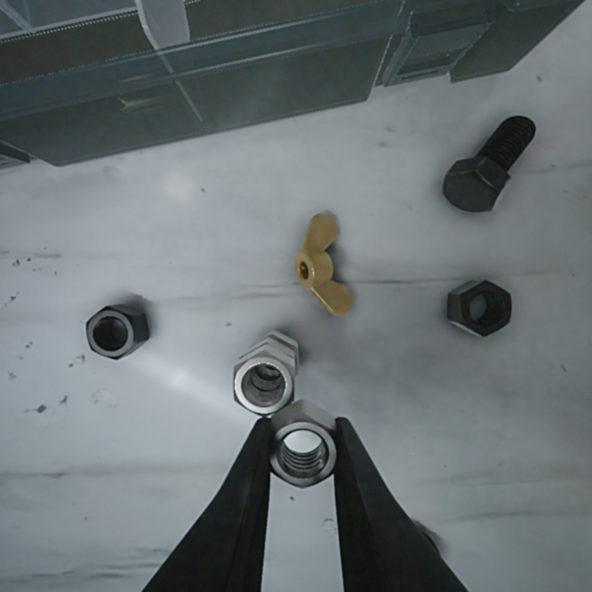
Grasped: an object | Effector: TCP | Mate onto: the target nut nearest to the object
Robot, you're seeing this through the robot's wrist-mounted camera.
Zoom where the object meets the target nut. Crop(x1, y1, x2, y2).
crop(180, 300, 420, 540)
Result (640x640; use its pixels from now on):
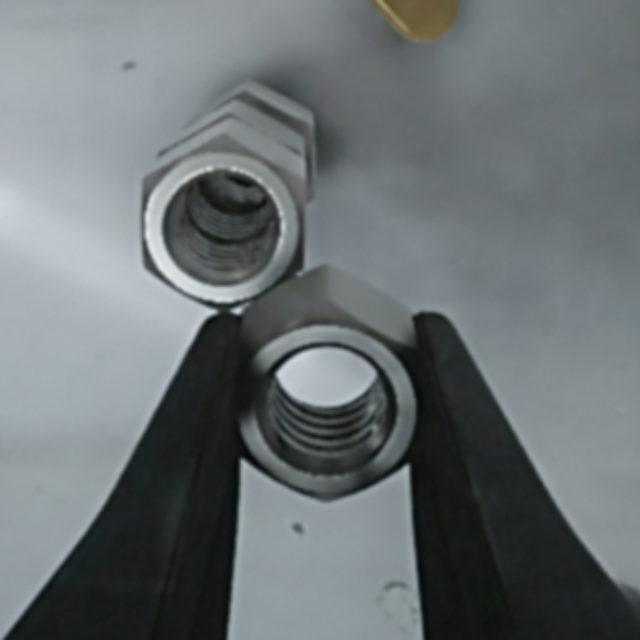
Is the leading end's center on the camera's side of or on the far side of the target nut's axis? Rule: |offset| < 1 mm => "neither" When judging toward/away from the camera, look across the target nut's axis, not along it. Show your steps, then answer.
Leading end at [326, 351], target nut at [220, 227]
Gap along the axis ≈ 4.2 mm
Pushed straight on, it lands at [326, 335]
Its miss has a component of 90.5 px away from the camera
Scale that way ≈ 6.78 px/mm
Offset = 90.5 / 6.78 = 13.3 mm
Answer: Far side
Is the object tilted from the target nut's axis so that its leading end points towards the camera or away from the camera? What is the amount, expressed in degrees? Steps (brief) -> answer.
If it were straight, the object would be seen about 30° from end-on
It's seen about 32° from end-on
Its rear end leans 32 - 30 = 2° away from the camera, so its leading end points towards the camera
Answer: Towards, 2°
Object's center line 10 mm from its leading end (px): [326, 399]
